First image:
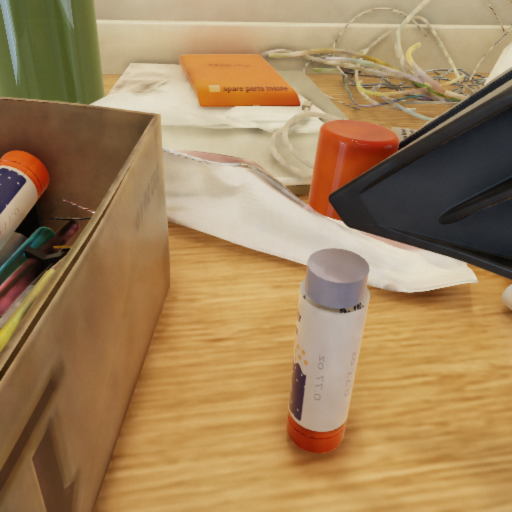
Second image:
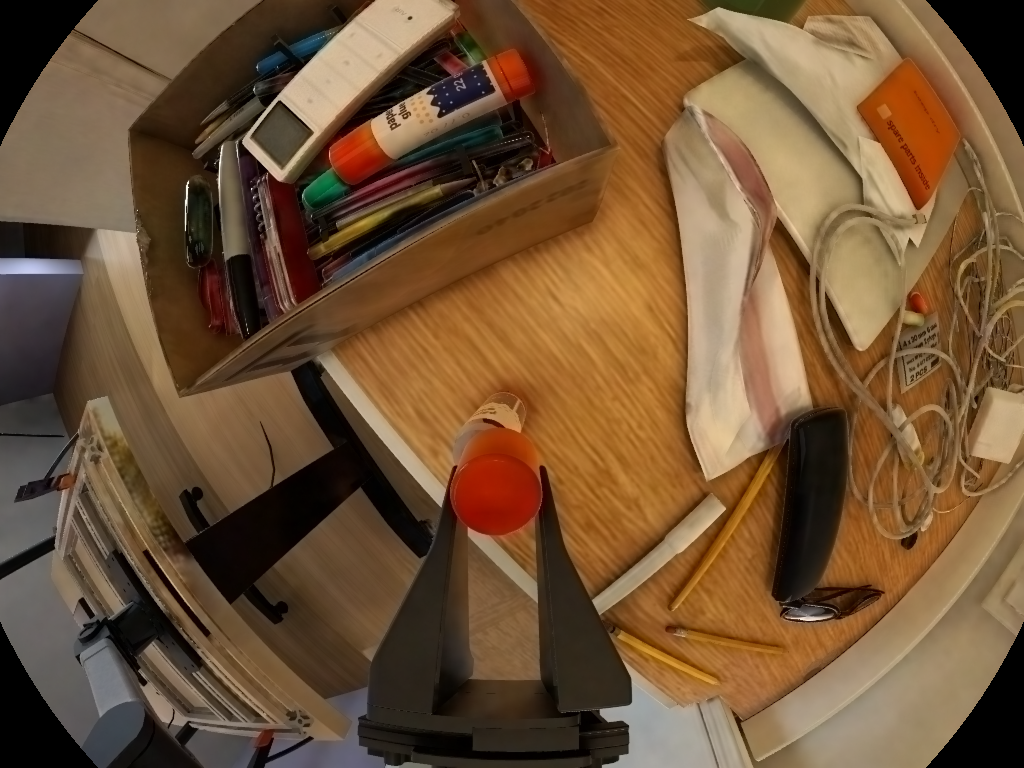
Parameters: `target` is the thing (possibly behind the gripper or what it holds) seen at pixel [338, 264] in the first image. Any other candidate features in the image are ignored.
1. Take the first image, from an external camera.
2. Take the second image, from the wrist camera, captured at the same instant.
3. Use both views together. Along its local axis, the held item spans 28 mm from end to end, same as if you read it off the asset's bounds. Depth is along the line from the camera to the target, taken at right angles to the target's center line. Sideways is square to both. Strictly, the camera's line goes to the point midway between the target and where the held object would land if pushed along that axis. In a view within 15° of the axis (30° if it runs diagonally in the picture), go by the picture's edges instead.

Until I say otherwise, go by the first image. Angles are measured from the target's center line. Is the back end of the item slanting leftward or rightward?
It slants rightward.
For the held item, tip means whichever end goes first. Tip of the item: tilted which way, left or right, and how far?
2° to the left
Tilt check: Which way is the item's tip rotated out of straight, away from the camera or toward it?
The tip is rotated 5° toward the camera.
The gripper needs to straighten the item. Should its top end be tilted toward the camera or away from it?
toward
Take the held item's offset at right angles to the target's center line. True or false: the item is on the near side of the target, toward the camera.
False
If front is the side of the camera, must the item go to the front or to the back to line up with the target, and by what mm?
To the front, 10.9 mm.
